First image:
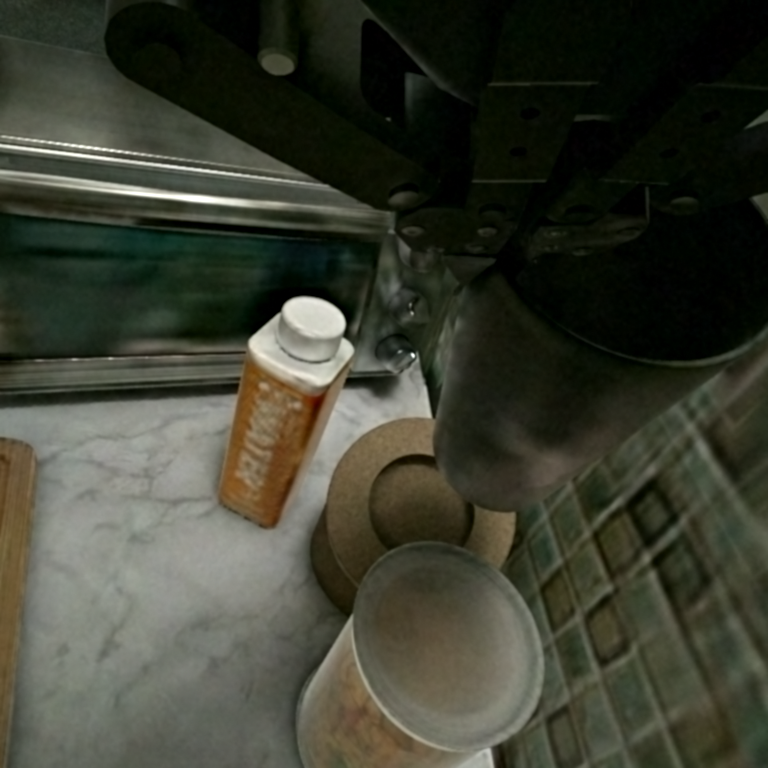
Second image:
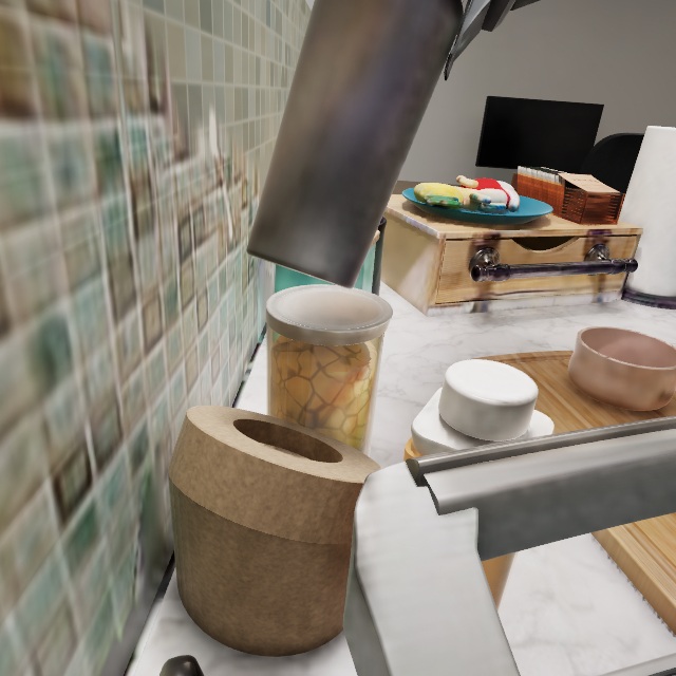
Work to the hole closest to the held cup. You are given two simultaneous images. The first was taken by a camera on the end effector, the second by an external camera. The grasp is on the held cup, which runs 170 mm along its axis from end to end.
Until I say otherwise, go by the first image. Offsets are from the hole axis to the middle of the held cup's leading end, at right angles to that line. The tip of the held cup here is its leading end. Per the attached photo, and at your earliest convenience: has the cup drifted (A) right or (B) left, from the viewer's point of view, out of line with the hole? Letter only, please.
A

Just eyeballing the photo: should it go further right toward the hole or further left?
It should go further left.

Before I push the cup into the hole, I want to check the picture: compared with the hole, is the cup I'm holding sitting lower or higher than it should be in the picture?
higher

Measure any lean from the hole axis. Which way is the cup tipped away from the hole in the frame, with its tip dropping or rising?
dropping

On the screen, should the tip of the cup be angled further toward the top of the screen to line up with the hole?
Yes

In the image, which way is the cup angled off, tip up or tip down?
Tip down
